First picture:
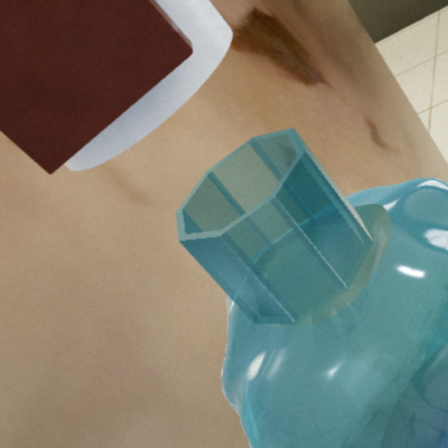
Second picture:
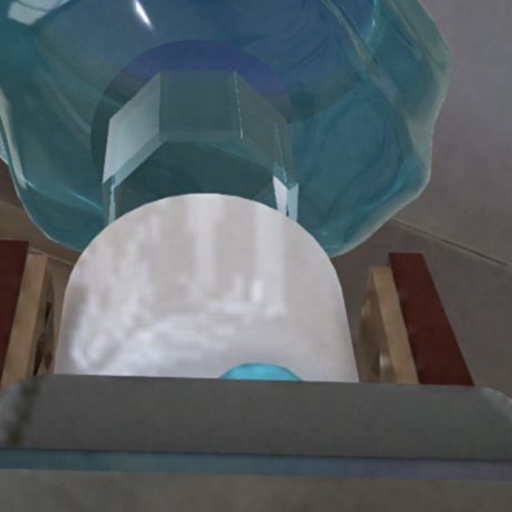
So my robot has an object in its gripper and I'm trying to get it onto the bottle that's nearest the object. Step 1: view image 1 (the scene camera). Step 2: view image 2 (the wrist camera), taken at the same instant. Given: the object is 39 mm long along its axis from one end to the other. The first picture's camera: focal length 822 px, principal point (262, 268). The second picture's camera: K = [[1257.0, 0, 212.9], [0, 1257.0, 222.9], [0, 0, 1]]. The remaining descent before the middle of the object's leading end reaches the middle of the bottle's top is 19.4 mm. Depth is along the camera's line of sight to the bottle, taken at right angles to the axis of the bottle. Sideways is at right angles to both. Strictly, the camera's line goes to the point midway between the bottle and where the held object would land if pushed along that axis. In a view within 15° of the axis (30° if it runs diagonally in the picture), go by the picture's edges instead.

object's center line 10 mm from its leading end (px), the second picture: (205, 370)
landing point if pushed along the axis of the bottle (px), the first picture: (226, 191)

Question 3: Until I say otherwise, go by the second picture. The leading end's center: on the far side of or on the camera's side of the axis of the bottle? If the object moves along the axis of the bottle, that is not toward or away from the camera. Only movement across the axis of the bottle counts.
far side

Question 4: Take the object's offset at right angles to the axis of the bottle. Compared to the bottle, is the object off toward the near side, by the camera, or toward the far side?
Toward the far side, 2.1 mm.
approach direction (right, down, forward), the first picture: [0.57, 0.66, 0.48]
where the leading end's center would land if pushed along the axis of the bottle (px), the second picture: (200, 235)
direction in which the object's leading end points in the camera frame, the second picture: [-0.02, -0.47, 0.88]
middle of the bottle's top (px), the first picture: (237, 183)
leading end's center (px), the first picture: (147, 96)
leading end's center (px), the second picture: (203, 318)

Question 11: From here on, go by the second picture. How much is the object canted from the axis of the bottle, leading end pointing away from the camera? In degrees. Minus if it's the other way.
0
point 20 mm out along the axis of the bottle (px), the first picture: (156, 84)

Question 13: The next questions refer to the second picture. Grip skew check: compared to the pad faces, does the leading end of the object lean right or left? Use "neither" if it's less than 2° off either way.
neither
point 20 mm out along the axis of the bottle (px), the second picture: (203, 304)
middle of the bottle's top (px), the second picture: (200, 219)
